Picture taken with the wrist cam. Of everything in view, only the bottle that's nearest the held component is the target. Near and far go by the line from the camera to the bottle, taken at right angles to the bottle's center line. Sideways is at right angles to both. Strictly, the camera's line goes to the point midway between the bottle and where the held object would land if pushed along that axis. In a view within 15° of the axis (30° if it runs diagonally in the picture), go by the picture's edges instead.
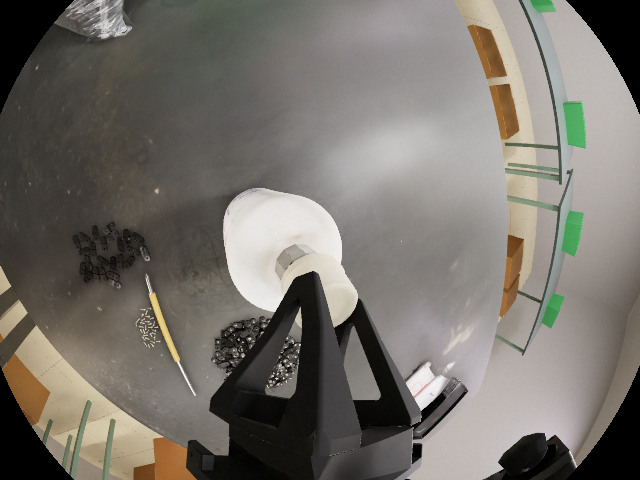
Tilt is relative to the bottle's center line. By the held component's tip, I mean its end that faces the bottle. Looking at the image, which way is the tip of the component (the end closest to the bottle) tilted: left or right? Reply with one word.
right
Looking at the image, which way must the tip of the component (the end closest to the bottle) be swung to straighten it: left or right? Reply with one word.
left
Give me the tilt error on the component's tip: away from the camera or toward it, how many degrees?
Toward the camera, 9°
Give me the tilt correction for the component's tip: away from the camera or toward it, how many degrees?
Away from the camera, 9°
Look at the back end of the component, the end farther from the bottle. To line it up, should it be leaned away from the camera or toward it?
Toward it
